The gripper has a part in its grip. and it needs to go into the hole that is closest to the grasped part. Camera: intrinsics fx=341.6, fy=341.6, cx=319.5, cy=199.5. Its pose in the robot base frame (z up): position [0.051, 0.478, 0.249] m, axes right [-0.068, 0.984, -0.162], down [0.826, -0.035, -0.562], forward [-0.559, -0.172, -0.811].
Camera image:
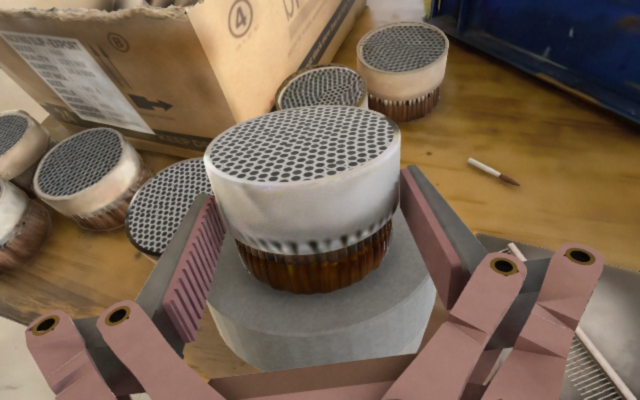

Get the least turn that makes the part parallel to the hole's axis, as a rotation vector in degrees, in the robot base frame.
[1, -1, 0]
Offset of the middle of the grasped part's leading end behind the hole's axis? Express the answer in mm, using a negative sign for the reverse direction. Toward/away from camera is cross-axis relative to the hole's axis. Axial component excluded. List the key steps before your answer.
Leading end at (315, 239), hole at (315, 233)
Gap along the axis ≈ 2.5 mm
Pushed straight in, it lands at (316, 242)
Its miss has a component of 9.8 px toward the viewer
Scale that way ≈ 1.17 px/mm
Offset = 9.8 / 1.17 = 8.4 mm
Answer: -8.4
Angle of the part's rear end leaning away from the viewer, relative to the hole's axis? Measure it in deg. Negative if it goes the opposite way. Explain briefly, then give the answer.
If it were straight, the part would be seen about 52° from end-on
It's seen about 51° from end-on
Its rear end leans 52 - 51 = 1° toward the viewer, so its leading end points away from the viewer
Answer: -1
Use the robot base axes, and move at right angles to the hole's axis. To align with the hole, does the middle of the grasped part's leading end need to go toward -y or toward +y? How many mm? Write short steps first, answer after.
Move to the right ≈ 0.3 mm, along [-0.22, 0.97, -0.09]
Move away from the viewer ≈ 8.3 mm, along [-0.89, -0.24, -0.38]
y: 0.3 × 0.97 + 8.3 × -0.24 = -1.7 mm
Answer: -y, 1.7 mm
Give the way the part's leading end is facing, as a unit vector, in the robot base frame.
[0.38, -0.02, -0.92]
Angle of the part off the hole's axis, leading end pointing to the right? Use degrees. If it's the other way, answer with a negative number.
-1
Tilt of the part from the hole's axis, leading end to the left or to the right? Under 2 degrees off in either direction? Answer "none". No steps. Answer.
none
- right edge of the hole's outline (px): (390, 220)
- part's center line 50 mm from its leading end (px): (302, 150)
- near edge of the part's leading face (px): (324, 295)
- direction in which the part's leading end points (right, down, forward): [0.11, 0.83, 0.54]
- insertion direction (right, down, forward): [0.12, 0.84, 0.53]
